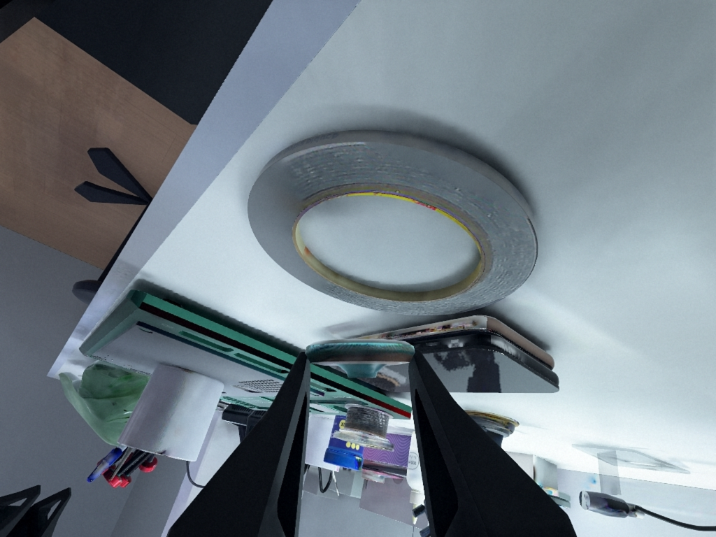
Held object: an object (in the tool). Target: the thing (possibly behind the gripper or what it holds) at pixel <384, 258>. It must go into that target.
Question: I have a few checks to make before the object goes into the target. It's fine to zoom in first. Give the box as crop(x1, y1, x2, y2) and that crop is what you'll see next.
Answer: crop(220, 120, 530, 430)
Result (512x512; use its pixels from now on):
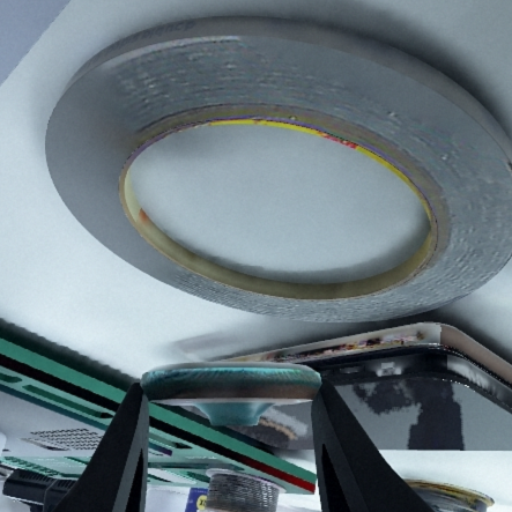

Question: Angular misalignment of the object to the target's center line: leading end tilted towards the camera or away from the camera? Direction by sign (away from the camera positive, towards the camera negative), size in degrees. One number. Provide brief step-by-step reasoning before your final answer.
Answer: If it were straight, the object would be seen about 72° from end-on
It's seen about 85° from end-on
Its back end leans 85 - 72 = 13° away from the camera, so its leading end points towards the camera
Answer: -13

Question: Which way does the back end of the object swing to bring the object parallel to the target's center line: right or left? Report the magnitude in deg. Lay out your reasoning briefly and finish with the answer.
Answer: Leading end at (230, 366)
10 mm back along its center line: (231, 409)
If it were straight, that would be at (221, 406)
The difference has a component of 9.5 px right
At about 4.2 px/mm, that's 9.5 / 4.2 = 2.3 mm
Its back end leans asin(2.3 / 10) = 13° that way, so its leading end points left
Answer: 13° left

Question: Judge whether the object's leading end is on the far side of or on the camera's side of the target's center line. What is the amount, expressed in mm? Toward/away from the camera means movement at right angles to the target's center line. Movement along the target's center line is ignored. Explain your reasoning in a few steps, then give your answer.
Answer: Leading end at (230, 366), target at (271, 229)
Gap along the axis ≈ 35.2 mm
Pushed straight in, it lands at (258, 245)
Its miss has a component of 18.4 px away from the camera
Scale that way ≈ 1.92 px/mm
Offset = 18.4 / 1.92 = 9.6 mm
Answer: 9.6 mm to the far side
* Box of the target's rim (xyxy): [123, 124, 430, 299]
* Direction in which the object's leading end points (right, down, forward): [-0.01, -0.96, 0.28]
